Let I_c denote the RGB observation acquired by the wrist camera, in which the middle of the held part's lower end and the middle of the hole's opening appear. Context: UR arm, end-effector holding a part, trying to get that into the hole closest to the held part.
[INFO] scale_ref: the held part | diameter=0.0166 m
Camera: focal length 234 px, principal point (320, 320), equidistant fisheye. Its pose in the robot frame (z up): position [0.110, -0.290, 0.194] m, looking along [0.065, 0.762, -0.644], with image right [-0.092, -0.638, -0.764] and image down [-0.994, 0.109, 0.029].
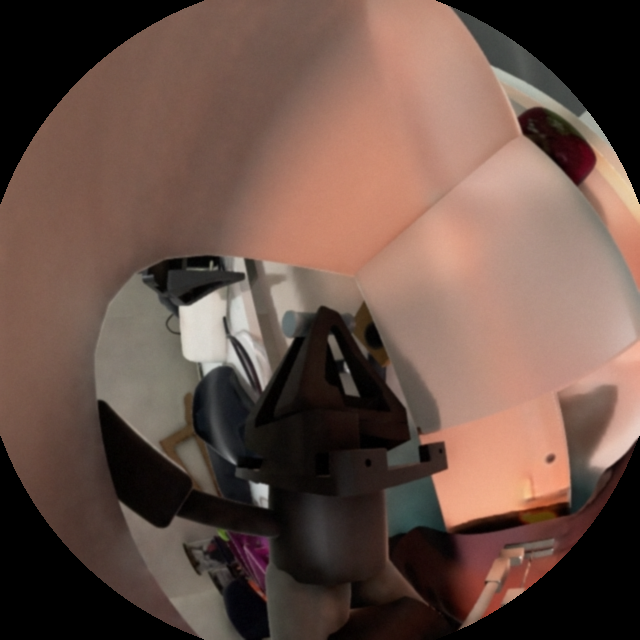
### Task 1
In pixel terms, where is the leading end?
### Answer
(347, 324)
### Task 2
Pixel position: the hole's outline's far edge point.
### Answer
(365, 336)
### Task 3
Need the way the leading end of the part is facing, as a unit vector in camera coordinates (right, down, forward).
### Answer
[0.76, 0.01, 0.65]
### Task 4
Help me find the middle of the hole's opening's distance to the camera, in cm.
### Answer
19.3 cm
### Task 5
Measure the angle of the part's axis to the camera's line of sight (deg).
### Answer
43
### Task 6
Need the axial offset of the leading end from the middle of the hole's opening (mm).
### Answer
31
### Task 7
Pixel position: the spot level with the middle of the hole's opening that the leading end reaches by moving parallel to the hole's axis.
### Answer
(373, 322)
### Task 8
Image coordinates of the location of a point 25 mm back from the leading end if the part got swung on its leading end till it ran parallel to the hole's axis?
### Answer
(321, 325)
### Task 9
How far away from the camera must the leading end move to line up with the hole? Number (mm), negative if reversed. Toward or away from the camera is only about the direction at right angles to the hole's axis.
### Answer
-1
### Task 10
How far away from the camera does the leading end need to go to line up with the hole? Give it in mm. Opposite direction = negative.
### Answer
-1
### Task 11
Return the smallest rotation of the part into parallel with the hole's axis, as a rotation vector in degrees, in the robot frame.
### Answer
[-1, -2, 0]
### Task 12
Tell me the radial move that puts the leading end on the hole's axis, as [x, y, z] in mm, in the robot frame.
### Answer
[-10.7, -0.5, 0.0]
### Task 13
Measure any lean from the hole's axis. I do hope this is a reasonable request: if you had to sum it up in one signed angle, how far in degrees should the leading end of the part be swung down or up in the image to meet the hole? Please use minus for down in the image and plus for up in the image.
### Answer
+2°
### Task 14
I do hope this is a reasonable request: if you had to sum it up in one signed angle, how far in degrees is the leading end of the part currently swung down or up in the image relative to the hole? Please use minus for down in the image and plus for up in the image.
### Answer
-2°
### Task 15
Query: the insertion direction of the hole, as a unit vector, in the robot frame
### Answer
[0.00, 0.00, -1.00]
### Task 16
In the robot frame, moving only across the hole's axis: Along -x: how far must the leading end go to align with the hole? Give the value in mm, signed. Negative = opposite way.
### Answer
11
